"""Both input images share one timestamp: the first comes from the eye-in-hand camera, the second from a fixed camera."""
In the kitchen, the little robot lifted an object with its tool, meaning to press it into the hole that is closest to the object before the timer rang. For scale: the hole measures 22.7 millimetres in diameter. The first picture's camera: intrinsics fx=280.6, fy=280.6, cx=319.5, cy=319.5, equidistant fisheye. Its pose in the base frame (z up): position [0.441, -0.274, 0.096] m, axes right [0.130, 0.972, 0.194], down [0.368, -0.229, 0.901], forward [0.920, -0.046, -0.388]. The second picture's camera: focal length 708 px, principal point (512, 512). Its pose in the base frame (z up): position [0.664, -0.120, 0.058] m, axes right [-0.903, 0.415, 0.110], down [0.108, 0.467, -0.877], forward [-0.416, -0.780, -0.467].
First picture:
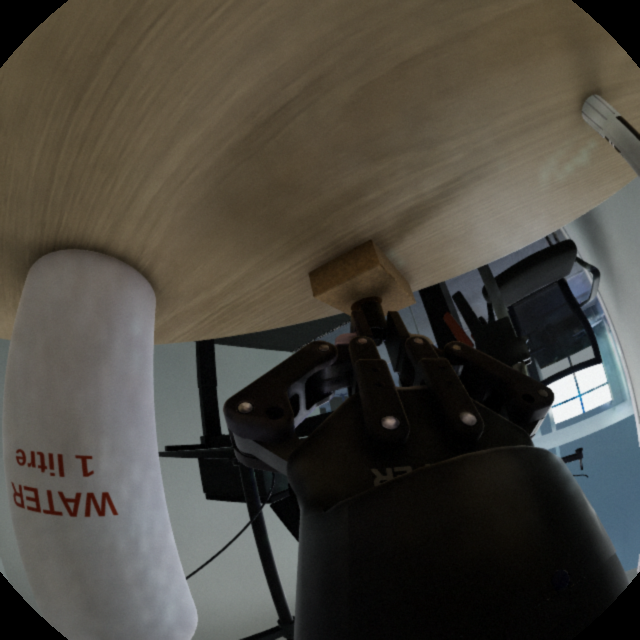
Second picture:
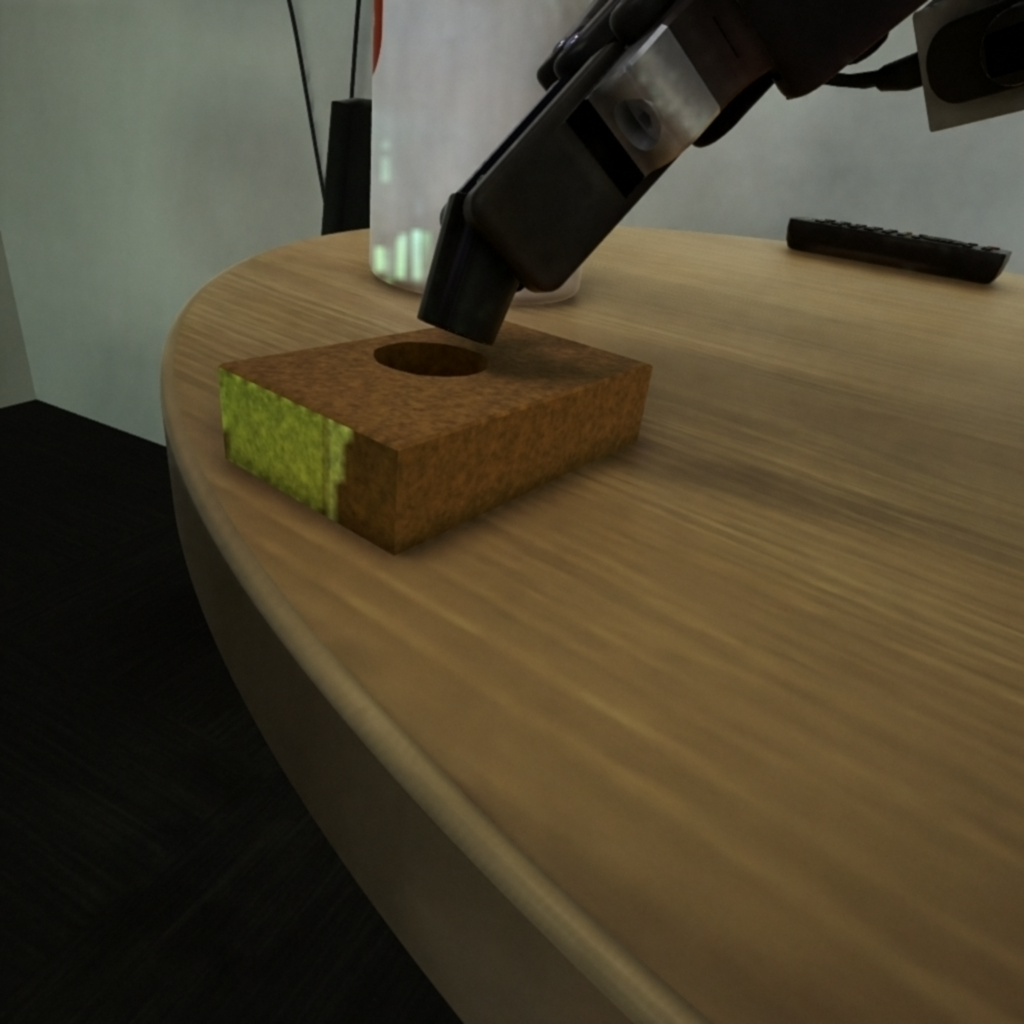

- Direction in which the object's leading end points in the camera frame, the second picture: [-0.34, 0.92, 0.18]
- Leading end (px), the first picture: (370, 308)
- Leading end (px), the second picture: (454, 333)
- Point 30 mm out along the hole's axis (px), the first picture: (378, 345)
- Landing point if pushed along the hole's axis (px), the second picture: (452, 359)
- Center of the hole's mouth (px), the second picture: (432, 358)
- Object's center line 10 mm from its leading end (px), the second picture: (471, 282)
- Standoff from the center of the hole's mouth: 5.3 mm

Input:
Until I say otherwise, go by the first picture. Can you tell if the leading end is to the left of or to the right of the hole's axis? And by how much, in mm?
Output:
1.8 mm right

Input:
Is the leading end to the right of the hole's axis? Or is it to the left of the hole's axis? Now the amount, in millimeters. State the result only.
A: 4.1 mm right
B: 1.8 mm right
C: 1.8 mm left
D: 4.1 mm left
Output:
B

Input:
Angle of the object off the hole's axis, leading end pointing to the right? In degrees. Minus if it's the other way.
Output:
+5.9

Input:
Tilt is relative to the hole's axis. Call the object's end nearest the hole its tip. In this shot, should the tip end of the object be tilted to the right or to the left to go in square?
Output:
It should be tilted to the left.
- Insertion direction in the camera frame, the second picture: [-0.11, 0.88, 0.47]
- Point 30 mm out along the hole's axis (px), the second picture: (441, 191)

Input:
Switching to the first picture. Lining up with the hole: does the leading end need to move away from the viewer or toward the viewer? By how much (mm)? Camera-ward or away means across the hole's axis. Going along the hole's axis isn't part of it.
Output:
3.7 mm away
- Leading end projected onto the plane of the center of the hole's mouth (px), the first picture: (368, 301)
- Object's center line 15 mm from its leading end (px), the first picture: (373, 325)
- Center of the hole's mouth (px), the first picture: (366, 304)

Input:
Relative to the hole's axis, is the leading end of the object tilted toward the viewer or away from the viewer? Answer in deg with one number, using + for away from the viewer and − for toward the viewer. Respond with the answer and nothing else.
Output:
+20.7

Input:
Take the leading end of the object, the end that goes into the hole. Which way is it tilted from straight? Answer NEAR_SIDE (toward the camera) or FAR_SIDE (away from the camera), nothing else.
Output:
FAR_SIDE
